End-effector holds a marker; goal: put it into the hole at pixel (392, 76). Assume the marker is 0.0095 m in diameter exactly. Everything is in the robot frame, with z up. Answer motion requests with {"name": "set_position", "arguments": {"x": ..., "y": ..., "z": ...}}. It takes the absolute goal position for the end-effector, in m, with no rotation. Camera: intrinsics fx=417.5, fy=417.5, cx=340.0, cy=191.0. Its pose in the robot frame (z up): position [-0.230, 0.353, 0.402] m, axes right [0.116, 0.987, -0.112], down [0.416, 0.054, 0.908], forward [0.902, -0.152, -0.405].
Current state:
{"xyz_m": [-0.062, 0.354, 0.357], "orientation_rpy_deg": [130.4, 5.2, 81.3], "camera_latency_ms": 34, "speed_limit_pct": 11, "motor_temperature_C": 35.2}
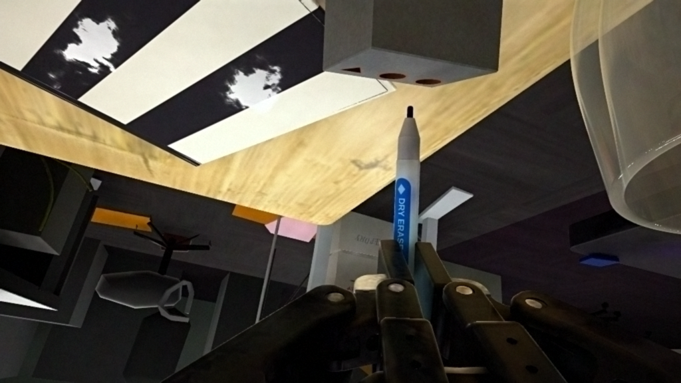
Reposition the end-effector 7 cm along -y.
{"name": "set_position", "arguments": {"x": -0.062, "y": 0.284, "z": 0.357}}
